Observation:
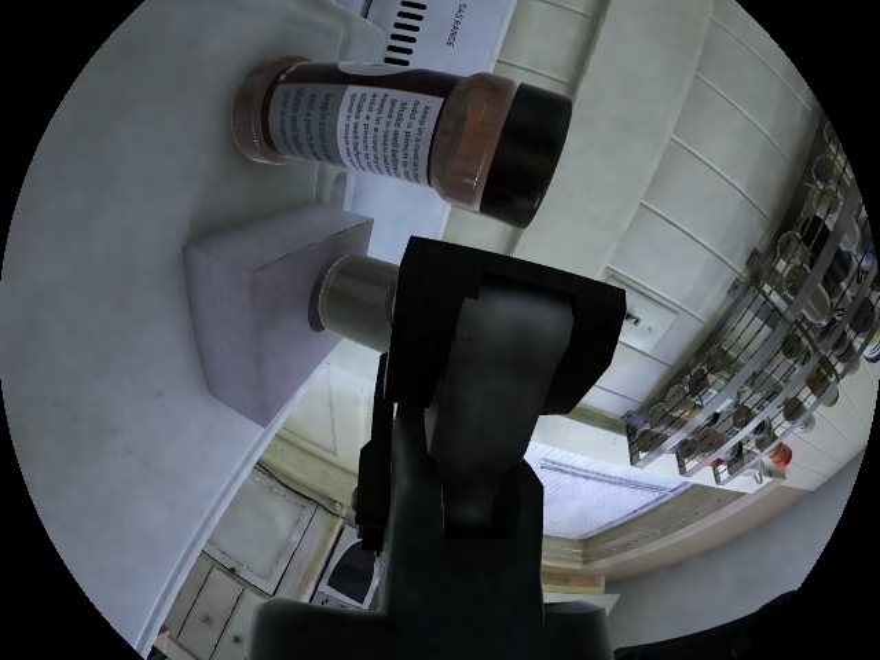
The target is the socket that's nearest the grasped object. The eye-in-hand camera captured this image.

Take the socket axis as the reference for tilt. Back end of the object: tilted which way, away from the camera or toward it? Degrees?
Toward the camera, 8°
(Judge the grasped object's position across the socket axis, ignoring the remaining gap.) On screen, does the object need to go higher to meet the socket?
No
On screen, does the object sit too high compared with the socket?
Yes
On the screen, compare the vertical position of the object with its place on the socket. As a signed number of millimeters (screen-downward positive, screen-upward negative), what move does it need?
+2.0 mm
